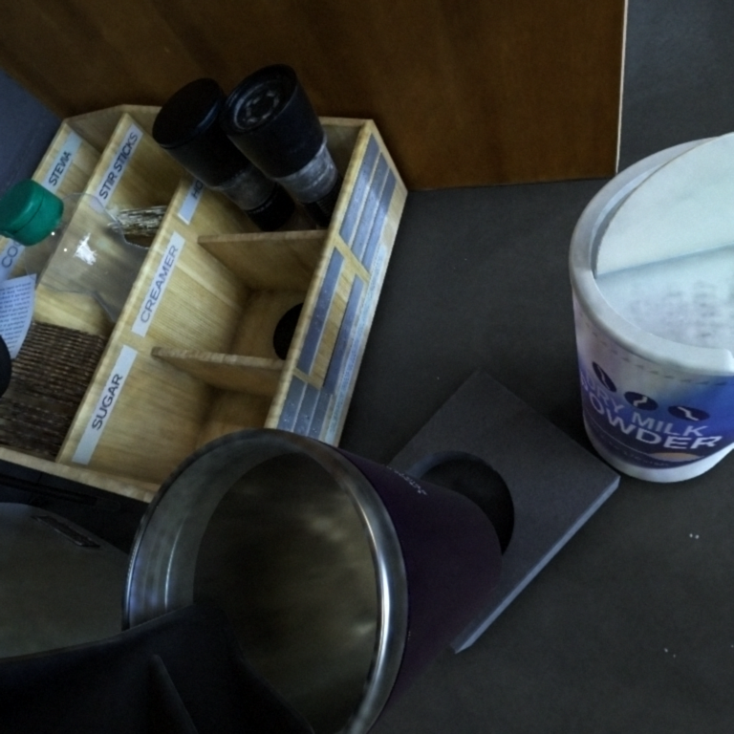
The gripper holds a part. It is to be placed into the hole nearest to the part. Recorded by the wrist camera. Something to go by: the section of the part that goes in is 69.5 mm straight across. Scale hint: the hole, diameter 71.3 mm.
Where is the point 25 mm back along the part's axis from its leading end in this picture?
(421,557)
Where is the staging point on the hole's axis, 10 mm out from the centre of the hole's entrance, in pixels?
(445,510)
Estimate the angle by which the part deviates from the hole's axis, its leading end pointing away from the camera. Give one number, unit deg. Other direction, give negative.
-1
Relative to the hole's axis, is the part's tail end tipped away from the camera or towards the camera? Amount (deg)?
1 deg away
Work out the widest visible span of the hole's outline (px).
130
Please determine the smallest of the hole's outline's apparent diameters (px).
122
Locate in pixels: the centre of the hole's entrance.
(449,512)
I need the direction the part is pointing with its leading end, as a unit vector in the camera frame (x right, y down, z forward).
[0.44, 0.27, 0.85]
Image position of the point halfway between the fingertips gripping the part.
(193,634)
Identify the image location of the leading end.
(437,553)
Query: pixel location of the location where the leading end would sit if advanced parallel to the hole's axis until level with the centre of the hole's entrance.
(445,555)
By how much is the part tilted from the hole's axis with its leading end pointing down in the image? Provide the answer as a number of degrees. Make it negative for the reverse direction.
-6
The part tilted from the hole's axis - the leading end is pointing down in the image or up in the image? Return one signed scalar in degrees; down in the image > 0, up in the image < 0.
-6
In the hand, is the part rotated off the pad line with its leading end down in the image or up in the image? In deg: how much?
2 deg down
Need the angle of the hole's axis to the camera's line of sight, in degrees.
16
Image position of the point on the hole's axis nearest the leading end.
(442,508)
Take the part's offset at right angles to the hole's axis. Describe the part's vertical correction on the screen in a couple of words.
Move it up
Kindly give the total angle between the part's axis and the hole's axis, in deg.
6
